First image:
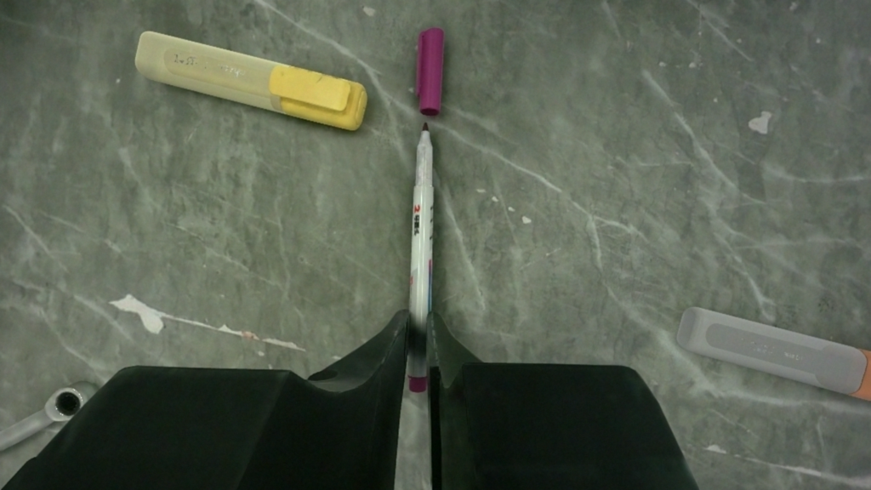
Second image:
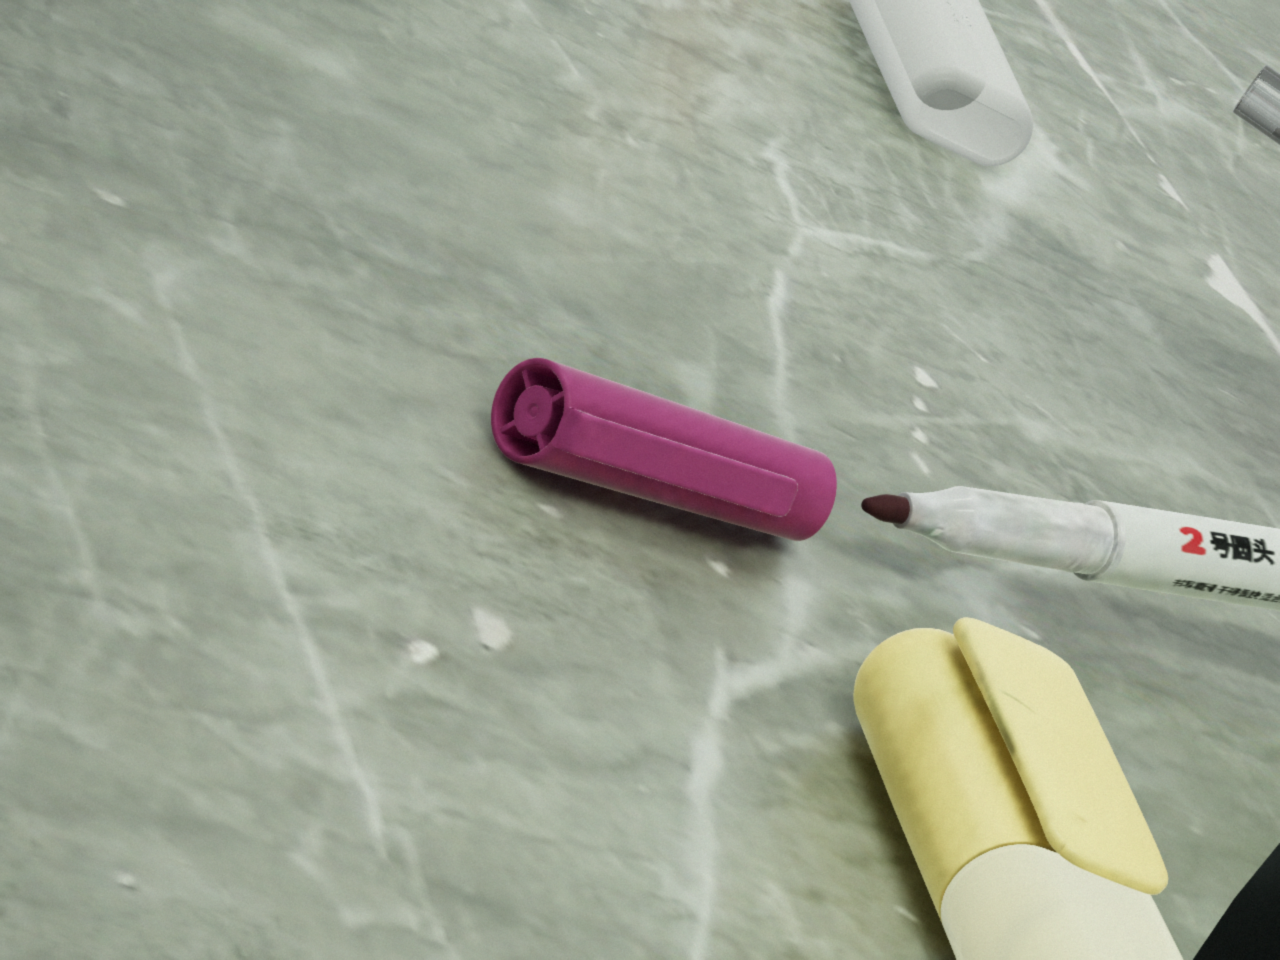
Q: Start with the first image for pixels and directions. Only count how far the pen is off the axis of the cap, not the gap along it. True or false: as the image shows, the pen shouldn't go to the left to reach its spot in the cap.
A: True
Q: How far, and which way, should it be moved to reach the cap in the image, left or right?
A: 1.9 mm right
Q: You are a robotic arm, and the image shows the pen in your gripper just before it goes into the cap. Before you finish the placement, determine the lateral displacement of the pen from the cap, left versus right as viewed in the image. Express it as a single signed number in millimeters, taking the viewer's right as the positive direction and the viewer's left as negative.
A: -1.9 mm
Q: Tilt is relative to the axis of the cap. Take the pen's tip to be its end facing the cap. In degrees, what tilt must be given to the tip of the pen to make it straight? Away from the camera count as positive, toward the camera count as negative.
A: -7°
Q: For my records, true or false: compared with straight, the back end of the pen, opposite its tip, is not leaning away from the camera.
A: True
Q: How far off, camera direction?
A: 2.0 mm too close to the camera.
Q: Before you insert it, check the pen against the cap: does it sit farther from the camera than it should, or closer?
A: Closer
